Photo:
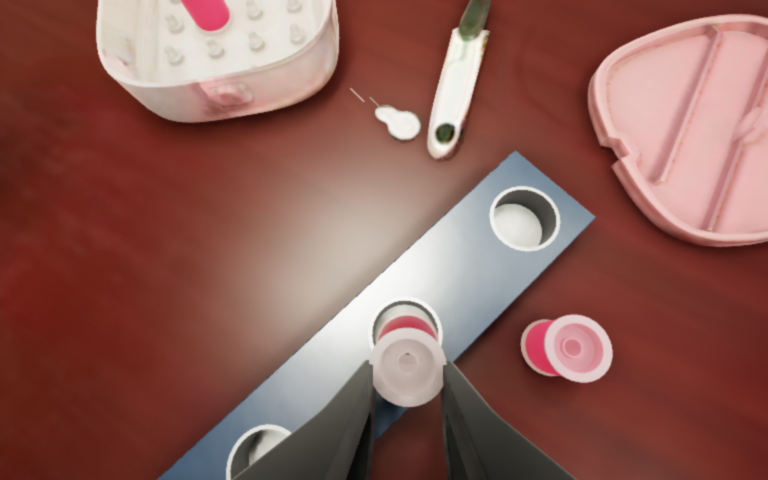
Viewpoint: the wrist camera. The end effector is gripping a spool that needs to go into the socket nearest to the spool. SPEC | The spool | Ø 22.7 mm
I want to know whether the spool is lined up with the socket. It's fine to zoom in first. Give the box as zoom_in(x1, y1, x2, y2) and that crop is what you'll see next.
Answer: zoom_in(330, 230, 510, 410)
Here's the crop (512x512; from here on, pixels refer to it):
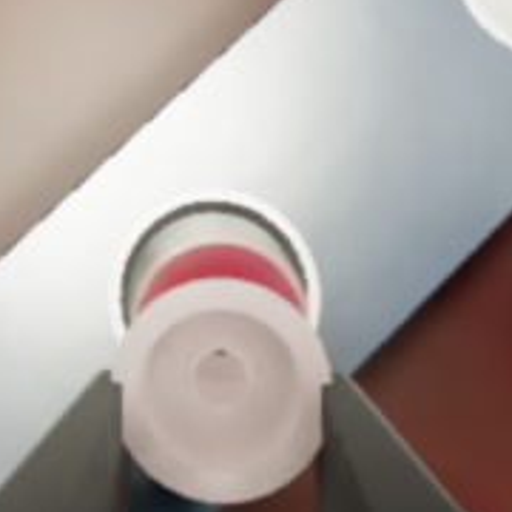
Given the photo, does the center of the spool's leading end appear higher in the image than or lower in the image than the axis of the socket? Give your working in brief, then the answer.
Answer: Lower end at x=220, y=317, socket at x=213, y=295
Gap along the axis ≈ 5.6 mm
Pushed straight in, it lands at x=219, y=318
Its miss has a component of 23.1 px down in the image
Scale that way ≈ 7.72 px/mm
Offset = 23.1 / 7.72 = 3.0 mm
Answer: Lower
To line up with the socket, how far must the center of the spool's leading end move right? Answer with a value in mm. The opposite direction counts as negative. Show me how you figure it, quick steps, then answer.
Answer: Lower end at x=220, y=317, socket at x=213, y=295
Gap along the axis ≈ 5.6 mm
Pushed straight in, it lands at x=219, y=318
Its miss has a component of 5.4 px right
Scale that way ≈ 7.46 px/mm
Offset = 5.4 / 7.46 = 0.7 mm
Answer: -0.7
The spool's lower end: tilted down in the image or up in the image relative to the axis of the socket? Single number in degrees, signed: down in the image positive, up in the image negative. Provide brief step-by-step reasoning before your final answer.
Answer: Lower end at x=220, y=317
20 mm back along its center line: x=220, y=368
If it were straight, that would be at x=222, y=316
The difference has a component of 51.6 px down in the image
At about 9.57 px/mm, that's 51.6 / 9.57 = 5.4 mm
Its upper end leans asin(5.4 / 20) = 16° that way, so its lower end points up in the image
Answer: -16
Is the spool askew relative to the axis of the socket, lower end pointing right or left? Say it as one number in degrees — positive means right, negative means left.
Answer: +1
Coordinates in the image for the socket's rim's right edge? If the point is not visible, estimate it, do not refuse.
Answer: x=308, y=295
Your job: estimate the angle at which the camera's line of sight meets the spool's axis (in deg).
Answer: 15°
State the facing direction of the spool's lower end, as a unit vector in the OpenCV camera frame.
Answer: [0.06, 0.01, 1.00]
